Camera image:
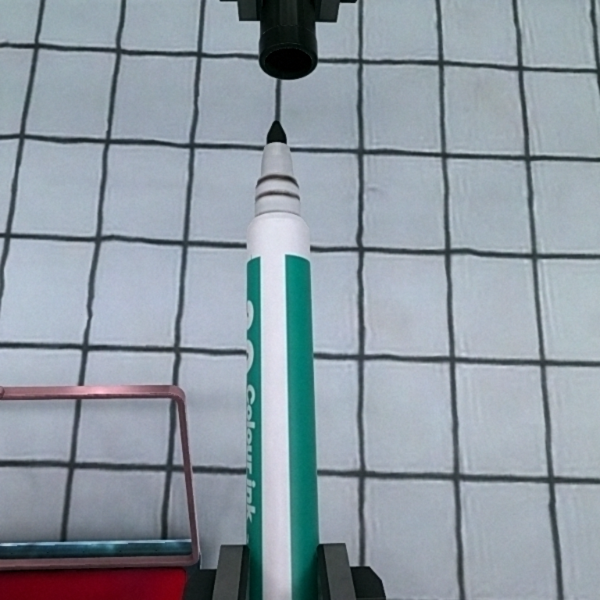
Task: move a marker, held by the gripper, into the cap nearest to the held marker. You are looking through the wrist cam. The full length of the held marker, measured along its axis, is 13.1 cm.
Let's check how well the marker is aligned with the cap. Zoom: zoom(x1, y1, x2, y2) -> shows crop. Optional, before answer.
zoom(140, 0, 400, 260)
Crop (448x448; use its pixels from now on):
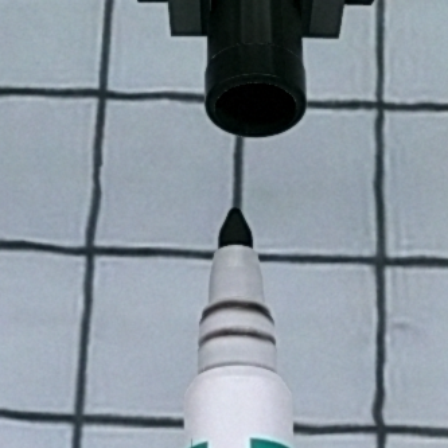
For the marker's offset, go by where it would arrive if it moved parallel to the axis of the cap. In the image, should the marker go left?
No
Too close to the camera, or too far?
Too far.
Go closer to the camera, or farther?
Closer.
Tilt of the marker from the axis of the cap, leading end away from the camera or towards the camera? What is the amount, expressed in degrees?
towards, 1°
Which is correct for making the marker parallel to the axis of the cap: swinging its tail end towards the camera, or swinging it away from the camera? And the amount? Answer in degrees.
towards, 1°
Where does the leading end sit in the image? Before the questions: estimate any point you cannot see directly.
(235, 209)
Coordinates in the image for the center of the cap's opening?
(255, 109)
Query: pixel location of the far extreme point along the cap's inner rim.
(255, 133)
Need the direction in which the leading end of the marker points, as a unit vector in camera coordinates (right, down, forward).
[-0.02, -0.96, 0.28]
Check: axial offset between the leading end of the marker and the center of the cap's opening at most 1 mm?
no
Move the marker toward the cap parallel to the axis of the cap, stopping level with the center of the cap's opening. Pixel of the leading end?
(234, 123)
